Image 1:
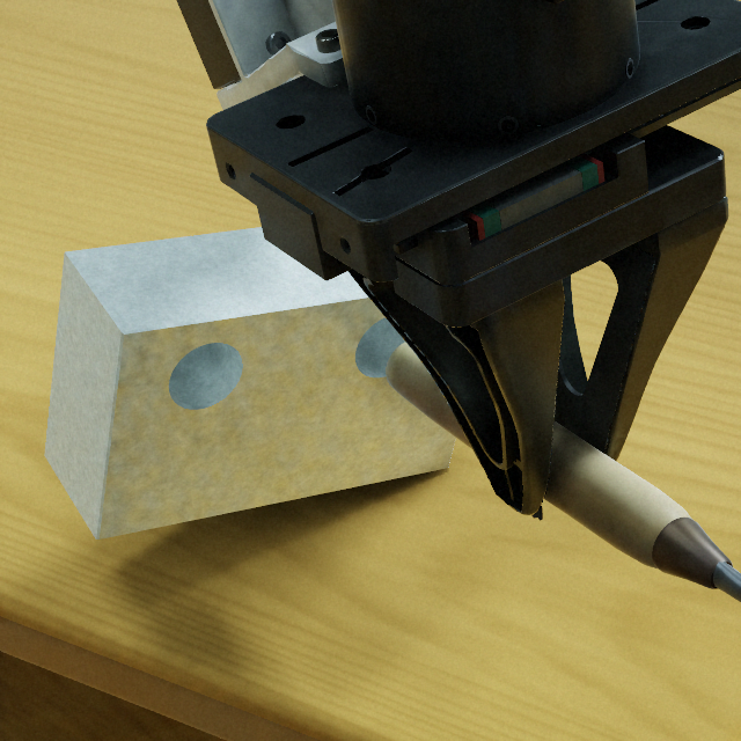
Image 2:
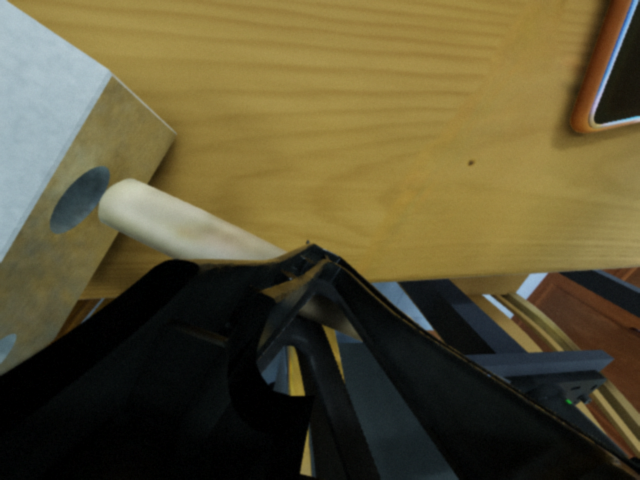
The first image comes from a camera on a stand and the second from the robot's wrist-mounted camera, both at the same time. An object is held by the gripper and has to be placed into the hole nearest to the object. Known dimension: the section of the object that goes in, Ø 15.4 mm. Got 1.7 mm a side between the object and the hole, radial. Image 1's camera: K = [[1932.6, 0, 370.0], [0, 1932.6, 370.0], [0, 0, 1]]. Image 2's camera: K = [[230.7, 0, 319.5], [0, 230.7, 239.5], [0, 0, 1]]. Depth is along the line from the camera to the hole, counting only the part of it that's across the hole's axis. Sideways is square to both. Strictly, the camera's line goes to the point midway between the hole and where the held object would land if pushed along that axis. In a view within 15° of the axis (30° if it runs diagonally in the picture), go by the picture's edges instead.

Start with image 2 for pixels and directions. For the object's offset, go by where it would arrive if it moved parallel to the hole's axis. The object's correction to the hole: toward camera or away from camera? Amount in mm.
Toward camera, 2.0 mm.
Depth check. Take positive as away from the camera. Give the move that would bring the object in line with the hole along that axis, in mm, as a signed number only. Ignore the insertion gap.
-2.0
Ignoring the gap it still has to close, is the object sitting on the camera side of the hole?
No
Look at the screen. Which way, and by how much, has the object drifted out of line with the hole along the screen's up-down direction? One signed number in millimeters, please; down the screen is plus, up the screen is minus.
-3.4 mm
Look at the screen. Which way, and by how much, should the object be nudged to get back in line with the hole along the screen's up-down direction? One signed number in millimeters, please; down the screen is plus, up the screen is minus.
+3.4 mm
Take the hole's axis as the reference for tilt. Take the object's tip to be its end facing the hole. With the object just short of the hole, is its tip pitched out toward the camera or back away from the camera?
Back away from the camera
